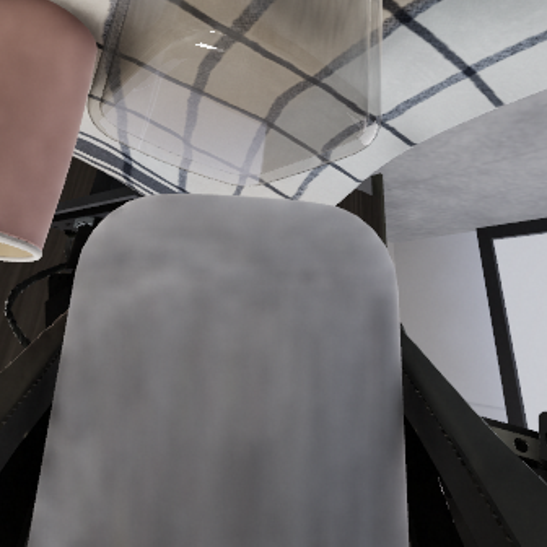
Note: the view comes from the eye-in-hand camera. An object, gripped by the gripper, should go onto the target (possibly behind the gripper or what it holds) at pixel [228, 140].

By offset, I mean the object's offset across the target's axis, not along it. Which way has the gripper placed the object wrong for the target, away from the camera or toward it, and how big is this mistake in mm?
Away from the camera, 5 mm.
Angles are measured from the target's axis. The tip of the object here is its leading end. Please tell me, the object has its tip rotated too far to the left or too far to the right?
Too far to the left.
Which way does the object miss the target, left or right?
right
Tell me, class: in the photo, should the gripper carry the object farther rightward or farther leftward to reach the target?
It should carry it farther leftward.
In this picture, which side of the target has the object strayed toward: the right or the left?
It has strayed toward the right.
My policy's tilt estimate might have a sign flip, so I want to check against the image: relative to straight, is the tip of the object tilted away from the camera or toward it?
The tip is tilted toward the camera.
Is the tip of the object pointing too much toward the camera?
Yes
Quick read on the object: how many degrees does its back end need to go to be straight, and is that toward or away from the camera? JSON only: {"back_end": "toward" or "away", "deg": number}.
{"back_end": "toward", "deg": 16}
